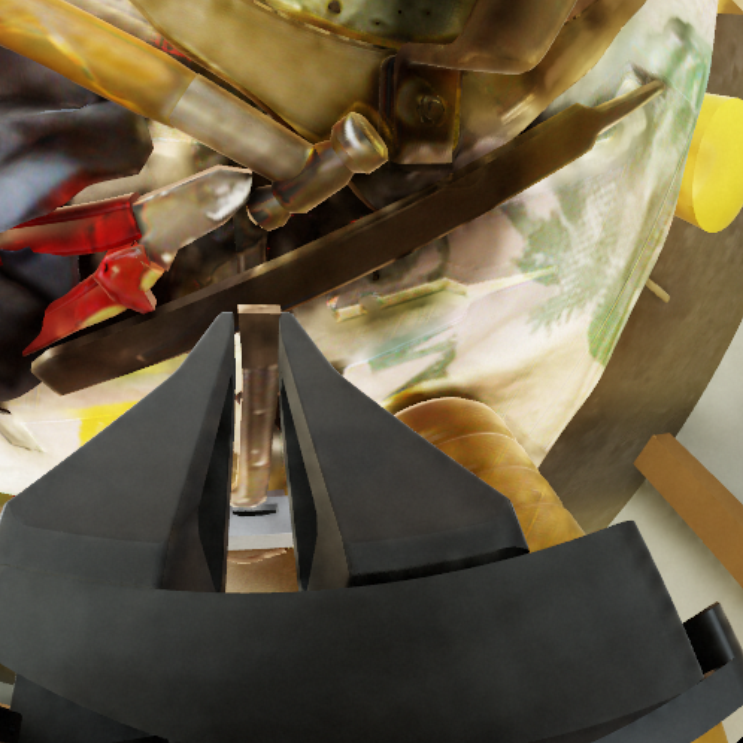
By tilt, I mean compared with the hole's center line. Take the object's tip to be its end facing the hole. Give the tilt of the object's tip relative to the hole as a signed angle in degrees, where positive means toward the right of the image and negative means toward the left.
+2°
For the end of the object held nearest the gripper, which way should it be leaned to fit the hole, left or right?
right
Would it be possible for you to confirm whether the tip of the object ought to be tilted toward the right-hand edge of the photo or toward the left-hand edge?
It ought to be tilted toward the left-hand edge.
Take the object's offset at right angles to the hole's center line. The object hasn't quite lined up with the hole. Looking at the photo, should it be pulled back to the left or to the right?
It should be pulled back to the right.
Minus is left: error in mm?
-4.8 mm
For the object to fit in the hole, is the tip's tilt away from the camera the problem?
No
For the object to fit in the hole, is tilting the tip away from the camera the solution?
Yes
